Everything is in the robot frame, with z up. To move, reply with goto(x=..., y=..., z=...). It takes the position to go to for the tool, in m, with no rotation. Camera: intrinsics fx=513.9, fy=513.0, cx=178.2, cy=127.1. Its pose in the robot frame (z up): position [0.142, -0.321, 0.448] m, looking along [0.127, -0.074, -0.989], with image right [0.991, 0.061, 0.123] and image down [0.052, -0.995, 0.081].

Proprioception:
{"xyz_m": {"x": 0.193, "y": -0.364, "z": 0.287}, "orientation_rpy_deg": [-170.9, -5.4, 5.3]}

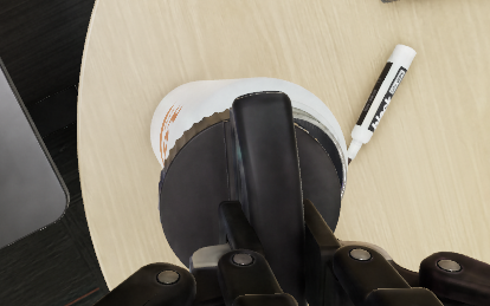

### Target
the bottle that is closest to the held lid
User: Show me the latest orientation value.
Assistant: [-170.9, -5.4, 5.3]

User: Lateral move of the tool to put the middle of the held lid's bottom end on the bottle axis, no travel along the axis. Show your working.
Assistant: Now at {"x": 0.193, "y": -0.364, "z": 0.287}
Move by {"x": 0.024, "y": 0.002, "z": 0.000}
x: 0.193 + 0.024 = 0.217
y: -0.364 + 0.002 = -0.362
z: 0.287 + 0.000 = 0.287
Final answer: goto(x=0.217, y=-0.362, z=0.287)

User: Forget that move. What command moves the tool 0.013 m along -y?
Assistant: goto(x=0.193, y=-0.377, z=0.287)
